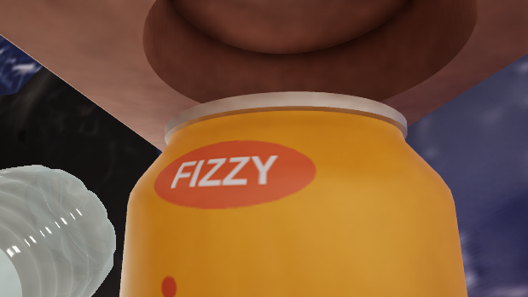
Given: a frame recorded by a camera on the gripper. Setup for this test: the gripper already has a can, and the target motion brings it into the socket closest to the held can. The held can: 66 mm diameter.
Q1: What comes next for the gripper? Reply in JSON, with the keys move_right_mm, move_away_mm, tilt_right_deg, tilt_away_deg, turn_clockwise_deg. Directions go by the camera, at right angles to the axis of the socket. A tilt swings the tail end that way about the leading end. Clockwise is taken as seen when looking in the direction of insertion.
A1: {"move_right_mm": 4.2, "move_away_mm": -5.7, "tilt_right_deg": 0, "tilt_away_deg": 0, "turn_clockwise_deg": 0}
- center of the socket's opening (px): (297, 68)
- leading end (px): (281, 137)
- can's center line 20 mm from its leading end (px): (283, 221)
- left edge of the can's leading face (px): (174, 140)
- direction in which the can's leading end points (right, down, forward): [0.00, -0.98, 0.21]
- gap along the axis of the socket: 14.9 mm
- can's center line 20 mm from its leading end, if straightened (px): (283, 222)
